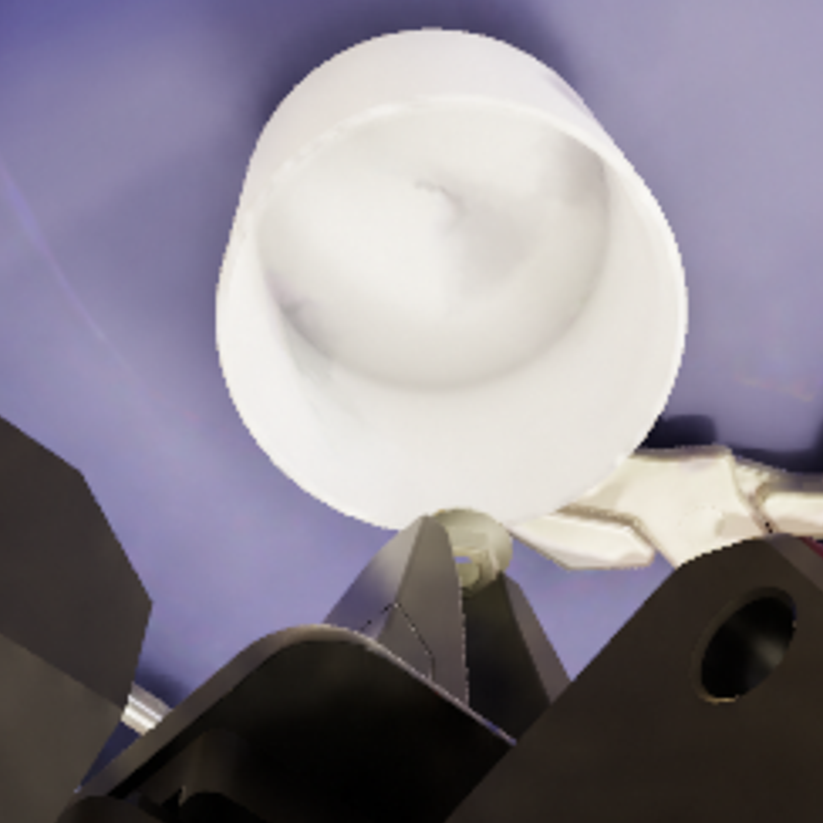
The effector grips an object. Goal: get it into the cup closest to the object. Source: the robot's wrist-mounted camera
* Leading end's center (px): (460, 547)
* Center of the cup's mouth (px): (454, 334)
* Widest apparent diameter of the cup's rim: 449 px
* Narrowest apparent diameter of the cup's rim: 419 px
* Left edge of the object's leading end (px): (408, 552)
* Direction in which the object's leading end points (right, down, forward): [0.01, -0.62, 0.78]
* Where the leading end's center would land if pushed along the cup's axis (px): (446, 453)
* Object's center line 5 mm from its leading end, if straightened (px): (462, 568)
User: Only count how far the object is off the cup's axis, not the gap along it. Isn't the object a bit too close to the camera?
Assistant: No
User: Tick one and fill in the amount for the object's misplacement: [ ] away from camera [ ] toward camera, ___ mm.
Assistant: Away from camera, 18.8 mm
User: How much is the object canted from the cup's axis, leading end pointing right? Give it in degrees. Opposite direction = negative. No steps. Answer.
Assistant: 5.2
